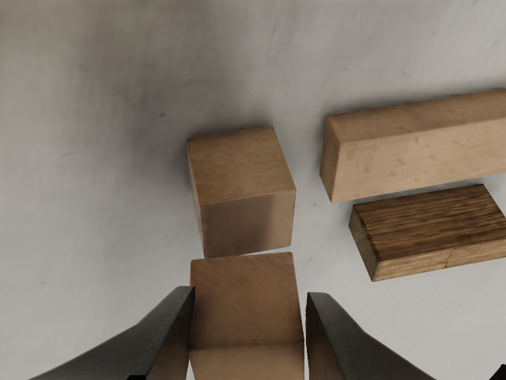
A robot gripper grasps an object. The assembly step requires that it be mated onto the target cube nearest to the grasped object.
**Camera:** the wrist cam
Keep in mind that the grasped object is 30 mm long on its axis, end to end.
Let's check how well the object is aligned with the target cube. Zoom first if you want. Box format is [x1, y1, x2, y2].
[130, 110, 400, 380]
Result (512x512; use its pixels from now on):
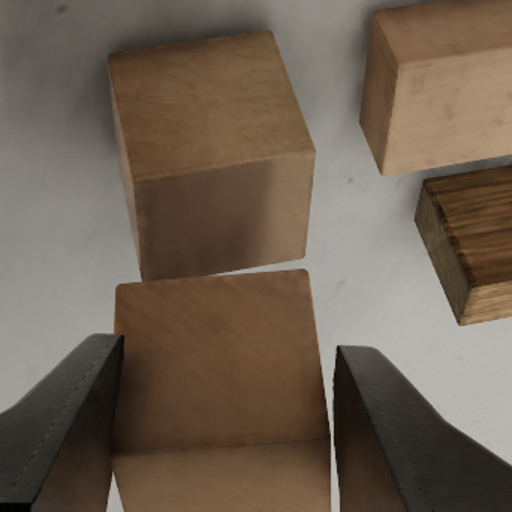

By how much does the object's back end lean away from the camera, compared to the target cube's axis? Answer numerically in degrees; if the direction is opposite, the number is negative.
-7

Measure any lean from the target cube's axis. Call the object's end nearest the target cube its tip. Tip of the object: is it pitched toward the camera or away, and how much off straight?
Away, 7°

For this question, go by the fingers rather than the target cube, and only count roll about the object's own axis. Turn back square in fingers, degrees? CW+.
+5°

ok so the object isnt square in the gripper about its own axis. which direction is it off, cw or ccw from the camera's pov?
ccw

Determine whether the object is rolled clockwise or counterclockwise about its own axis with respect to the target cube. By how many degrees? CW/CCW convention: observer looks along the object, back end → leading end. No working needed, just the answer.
Counterclockwise, 4°

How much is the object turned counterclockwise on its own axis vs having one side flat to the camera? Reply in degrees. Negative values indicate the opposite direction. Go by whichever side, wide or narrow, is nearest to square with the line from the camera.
3

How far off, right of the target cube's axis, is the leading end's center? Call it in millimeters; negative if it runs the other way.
-5.7

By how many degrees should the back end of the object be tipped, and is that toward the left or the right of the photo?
9°, toward the right.

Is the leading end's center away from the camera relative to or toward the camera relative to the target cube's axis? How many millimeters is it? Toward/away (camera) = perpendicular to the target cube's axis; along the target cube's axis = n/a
Away, 5.8 mm

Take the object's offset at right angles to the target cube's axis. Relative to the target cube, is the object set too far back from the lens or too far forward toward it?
Too far back from the lens, 5.8 mm.

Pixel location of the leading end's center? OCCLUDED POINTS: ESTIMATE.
[218, 333]

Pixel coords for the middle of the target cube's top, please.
[226, 223]

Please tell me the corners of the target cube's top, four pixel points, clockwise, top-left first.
[131, 180], [318, 150], [307, 260], [142, 290]

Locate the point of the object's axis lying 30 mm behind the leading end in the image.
[227, 504]

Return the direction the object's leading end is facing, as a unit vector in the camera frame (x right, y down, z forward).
[-0.05, -0.67, 0.74]

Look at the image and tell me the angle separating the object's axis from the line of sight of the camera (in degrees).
52°

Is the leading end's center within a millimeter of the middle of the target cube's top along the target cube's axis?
No

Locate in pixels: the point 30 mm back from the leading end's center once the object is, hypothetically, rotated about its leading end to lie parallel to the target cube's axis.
[262, 509]

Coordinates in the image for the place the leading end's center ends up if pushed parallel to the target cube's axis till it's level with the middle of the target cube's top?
[198, 251]

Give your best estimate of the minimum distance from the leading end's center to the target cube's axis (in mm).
8.1 mm
